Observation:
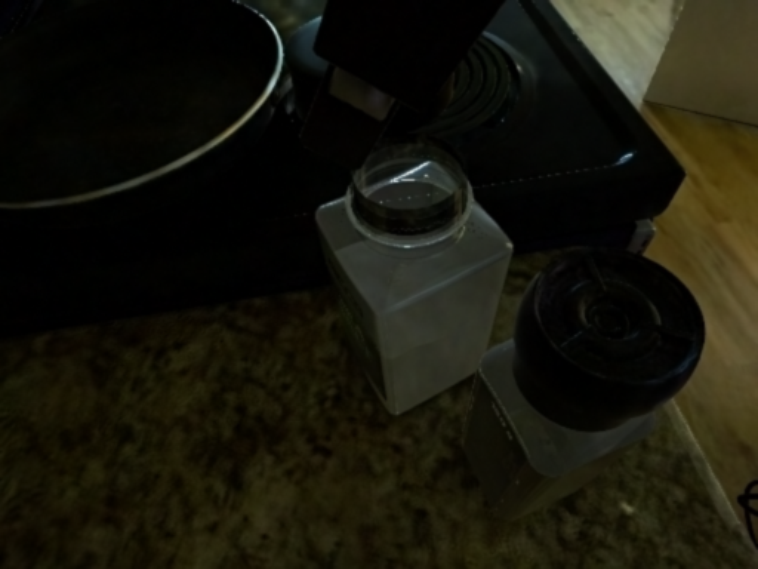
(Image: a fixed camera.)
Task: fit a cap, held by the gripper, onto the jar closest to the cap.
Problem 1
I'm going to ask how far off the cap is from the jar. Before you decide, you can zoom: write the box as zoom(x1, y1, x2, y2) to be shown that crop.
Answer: zoom(240, 0, 550, 310)
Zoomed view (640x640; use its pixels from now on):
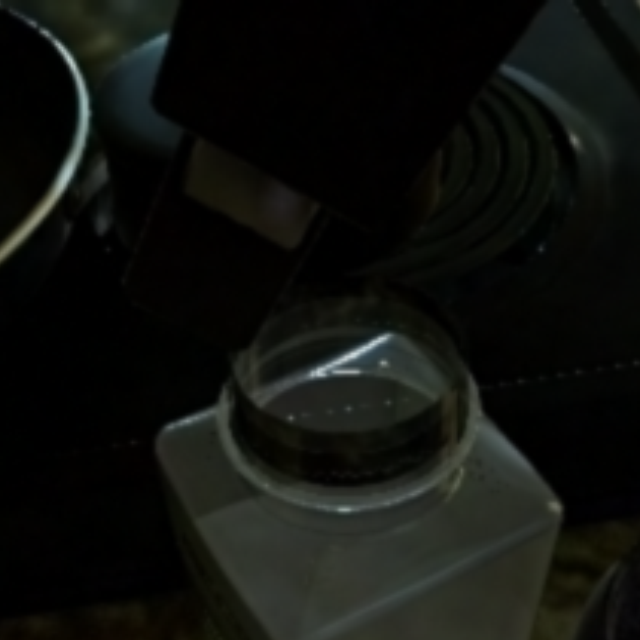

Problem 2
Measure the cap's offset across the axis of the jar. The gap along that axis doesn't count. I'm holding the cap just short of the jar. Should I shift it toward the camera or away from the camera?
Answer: I should shift it away from the camera.
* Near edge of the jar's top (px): (353, 438)
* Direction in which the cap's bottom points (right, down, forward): [0.09, 0.63, 0.77]
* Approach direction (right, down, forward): [0.07, 0.57, 0.82]
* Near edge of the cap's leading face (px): (276, 291)

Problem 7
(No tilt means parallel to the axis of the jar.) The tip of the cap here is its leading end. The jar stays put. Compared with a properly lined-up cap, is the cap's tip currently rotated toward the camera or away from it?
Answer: The tip is rotated 4.2° toward the camera.

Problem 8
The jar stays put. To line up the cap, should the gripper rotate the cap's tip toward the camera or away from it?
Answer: Rotate the tip 4.2° away from the camera.
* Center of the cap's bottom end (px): (275, 196)
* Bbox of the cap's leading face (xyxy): [115, 119, 439, 291]
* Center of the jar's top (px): (346, 348)
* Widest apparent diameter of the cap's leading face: 325 px
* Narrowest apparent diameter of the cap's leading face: 169 px
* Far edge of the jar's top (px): (339, 271)
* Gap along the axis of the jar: 35.5 mm
